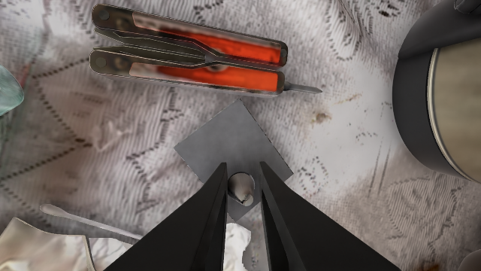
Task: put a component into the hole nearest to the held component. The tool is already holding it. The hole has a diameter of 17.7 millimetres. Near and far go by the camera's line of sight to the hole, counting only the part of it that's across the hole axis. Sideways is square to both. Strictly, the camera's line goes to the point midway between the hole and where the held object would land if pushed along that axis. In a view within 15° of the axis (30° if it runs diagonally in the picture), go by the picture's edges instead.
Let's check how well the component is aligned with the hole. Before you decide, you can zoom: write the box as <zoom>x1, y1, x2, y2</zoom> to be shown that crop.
<zoom>180, 120, 280, 220</zoom>
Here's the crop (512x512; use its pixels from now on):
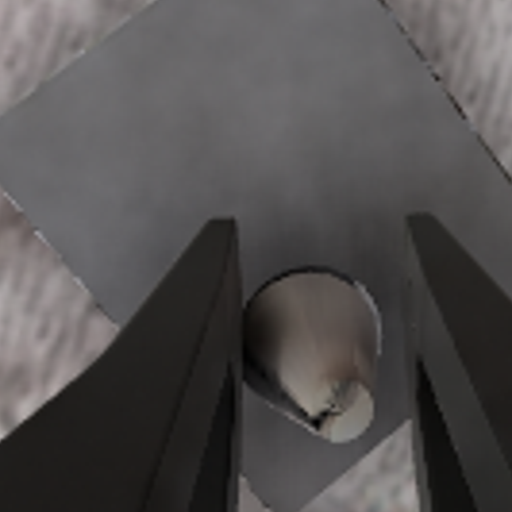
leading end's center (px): (307, 343)
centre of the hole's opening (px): (309, 339)
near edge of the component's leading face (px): (271, 283)
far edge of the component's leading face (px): (342, 400)
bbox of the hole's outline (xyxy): [234, 265, 381, 412]
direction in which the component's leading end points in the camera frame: [-0.19, -0.11, 0.97]
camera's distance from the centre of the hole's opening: 12.9 cm
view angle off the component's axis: 23°
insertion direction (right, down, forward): [-0.19, -0.08, 0.98]
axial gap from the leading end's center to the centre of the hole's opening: 8.4 mm
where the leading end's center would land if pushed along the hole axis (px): (293, 320)
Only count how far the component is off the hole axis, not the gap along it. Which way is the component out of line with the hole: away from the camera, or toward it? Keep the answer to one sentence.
It is out of line toward the camera.
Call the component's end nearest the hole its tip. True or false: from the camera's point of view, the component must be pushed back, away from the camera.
True
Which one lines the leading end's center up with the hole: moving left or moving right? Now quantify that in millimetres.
right, 0.4 mm
